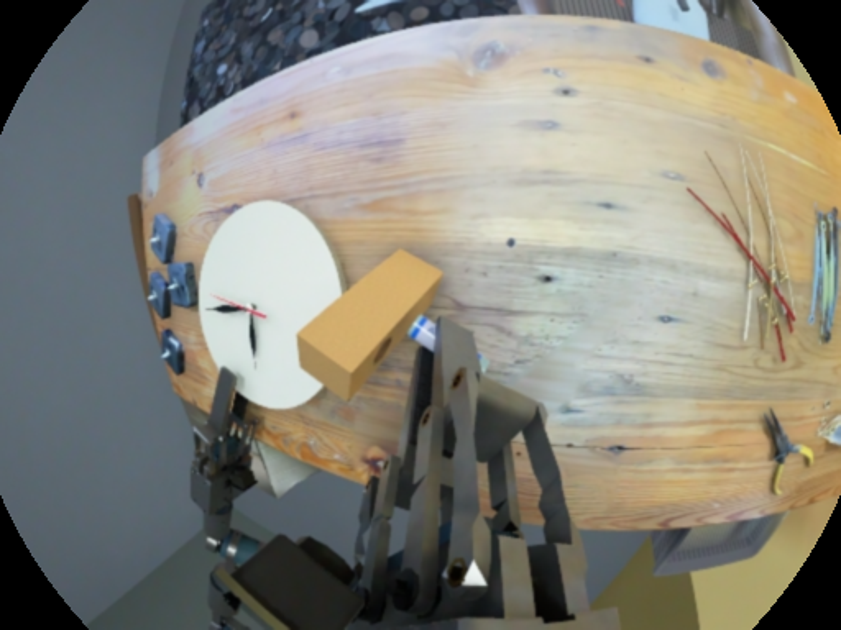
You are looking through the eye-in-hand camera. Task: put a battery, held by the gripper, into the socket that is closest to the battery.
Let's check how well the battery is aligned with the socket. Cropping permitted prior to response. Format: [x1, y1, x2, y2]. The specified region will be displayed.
[330, 190, 500, 360]
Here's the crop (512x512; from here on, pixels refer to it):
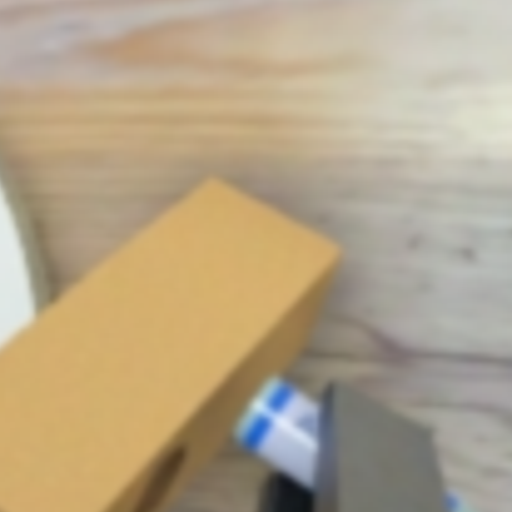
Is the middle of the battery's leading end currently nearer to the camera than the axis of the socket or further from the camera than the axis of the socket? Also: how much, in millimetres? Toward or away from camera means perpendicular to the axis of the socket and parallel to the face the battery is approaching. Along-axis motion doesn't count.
Can't tell exactly from this view: somewhere between 4 mm nearer and 13 mm further. A closer look or another angle would help.
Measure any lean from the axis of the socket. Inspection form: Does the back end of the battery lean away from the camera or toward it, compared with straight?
The back end leans 6° away from the camera.
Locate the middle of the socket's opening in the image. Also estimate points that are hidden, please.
[159, 485]
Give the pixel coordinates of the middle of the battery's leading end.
[252, 406]
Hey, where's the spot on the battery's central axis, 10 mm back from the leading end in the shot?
[296, 435]
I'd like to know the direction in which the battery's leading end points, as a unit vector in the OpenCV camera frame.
[-0.83, -0.55, 0.08]
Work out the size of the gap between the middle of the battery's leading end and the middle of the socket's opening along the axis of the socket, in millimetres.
7 mm
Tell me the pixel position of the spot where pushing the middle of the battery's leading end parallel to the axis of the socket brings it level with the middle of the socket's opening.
[222, 388]
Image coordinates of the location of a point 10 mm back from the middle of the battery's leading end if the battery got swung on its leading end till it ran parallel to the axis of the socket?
[297, 433]
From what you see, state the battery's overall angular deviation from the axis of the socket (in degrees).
7 degrees
